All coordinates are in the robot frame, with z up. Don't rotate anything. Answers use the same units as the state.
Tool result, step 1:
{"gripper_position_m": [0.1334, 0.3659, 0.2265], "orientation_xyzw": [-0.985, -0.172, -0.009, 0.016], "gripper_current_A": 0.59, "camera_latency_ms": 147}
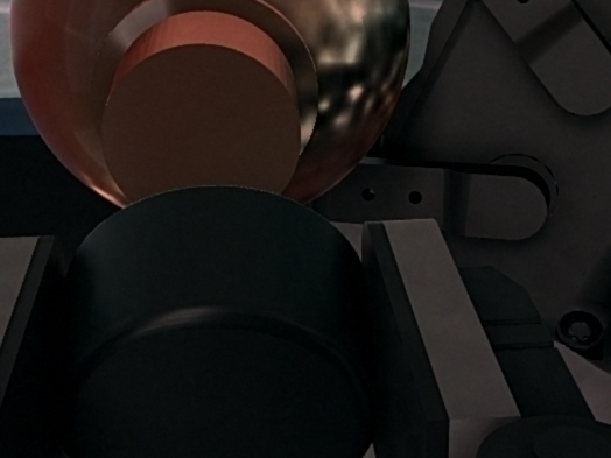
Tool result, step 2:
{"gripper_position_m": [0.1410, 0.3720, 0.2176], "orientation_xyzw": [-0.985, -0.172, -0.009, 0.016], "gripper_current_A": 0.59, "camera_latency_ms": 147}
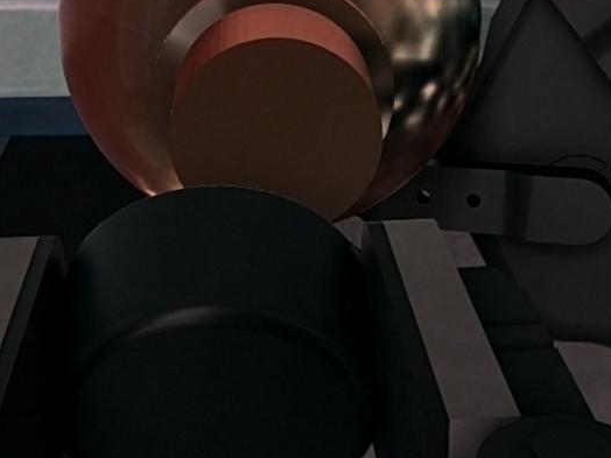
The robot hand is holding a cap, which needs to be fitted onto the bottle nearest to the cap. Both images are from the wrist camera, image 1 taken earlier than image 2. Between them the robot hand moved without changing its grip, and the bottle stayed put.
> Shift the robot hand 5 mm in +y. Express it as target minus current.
[0.0000, 0.0050, 0.0000]
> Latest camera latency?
147 ms
